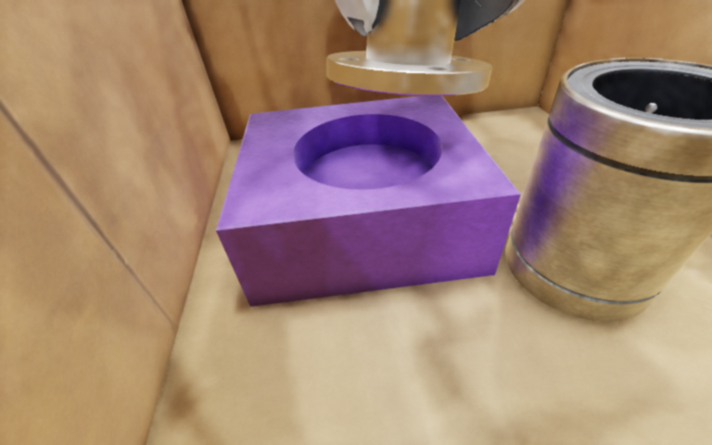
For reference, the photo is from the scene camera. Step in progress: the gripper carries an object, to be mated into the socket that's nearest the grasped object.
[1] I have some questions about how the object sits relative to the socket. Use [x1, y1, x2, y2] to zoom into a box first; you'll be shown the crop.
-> [210, 0, 630, 420]
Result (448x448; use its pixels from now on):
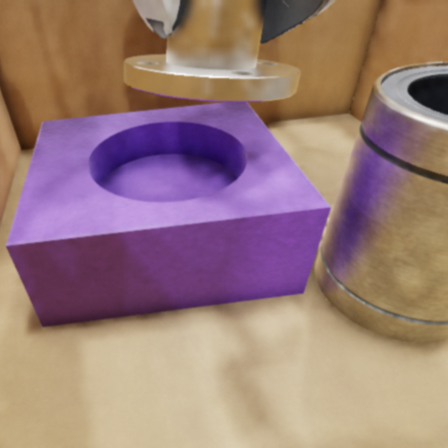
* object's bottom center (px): (208, 84)
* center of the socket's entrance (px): (166, 155)
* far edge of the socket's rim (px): (169, 121)
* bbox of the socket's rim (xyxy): [87, 121, 247, 201]
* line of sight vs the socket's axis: 61°
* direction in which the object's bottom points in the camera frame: [-0.04, 0.85, 0.53]
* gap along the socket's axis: 2.58 cm
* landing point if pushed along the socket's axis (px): (205, 154)
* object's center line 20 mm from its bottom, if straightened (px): (210, 13)
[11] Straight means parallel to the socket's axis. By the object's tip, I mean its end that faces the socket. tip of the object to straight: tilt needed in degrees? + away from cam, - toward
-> +10°
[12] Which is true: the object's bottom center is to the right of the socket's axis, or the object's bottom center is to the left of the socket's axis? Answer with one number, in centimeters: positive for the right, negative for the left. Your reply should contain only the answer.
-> 1.47
